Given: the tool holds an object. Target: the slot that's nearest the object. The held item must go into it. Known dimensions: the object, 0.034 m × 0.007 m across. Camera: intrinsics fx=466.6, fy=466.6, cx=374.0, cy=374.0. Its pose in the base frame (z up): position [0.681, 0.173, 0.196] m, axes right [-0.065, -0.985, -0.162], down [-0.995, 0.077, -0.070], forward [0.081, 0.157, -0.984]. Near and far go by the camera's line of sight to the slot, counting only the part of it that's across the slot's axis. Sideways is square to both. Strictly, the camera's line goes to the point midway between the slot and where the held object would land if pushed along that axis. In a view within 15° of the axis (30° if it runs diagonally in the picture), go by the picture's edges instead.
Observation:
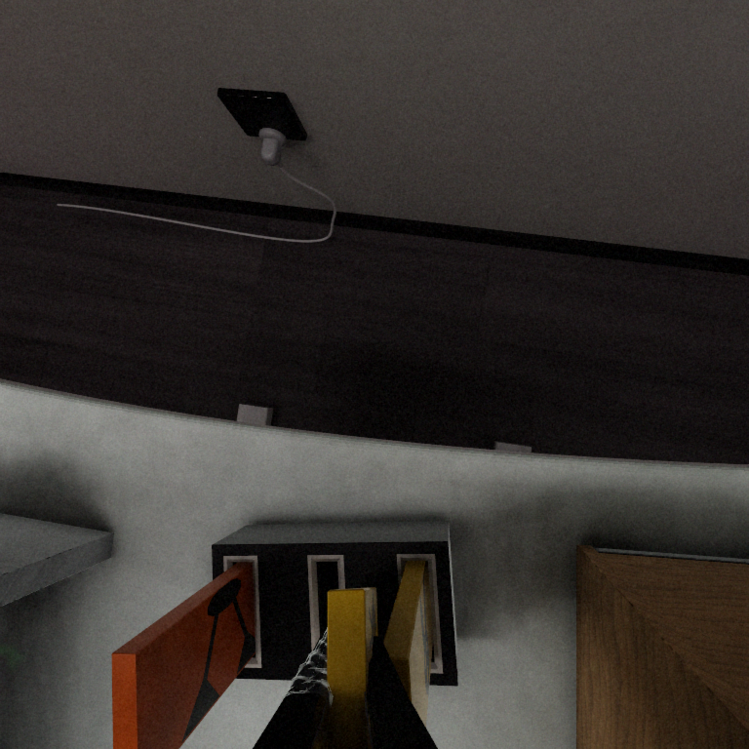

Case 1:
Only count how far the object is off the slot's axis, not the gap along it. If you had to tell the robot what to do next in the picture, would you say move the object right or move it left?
I'd say move it left.
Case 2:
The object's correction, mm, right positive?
-17.3 mm
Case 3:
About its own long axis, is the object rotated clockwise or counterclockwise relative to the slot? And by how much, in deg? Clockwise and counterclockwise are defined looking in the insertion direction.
0°
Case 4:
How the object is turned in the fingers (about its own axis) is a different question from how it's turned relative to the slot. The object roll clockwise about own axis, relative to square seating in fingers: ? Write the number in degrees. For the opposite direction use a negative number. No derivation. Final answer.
-1
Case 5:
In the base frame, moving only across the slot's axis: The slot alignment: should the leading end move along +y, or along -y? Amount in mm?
16.1 mm +y
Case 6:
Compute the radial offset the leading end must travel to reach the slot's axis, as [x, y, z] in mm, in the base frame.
[6.7, 16.1, 0.0]
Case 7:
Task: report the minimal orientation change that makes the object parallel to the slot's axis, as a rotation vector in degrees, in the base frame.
[-9, -20, 0]
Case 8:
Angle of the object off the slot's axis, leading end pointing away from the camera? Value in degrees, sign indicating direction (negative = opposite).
22
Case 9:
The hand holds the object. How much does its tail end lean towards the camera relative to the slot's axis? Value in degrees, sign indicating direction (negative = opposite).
22
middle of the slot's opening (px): [328, 612]
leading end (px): [368, 641]
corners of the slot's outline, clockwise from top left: [311, 560], [338, 559], [344, 665], [317, 664]
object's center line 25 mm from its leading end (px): [364, 649]
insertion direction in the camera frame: [0.16, 0.07, 0.98]
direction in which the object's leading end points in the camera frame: [0.03, 0.41, 0.91]
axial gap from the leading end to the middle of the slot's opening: 7.5 mm
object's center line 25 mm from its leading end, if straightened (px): [353, 682]
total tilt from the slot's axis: 22°
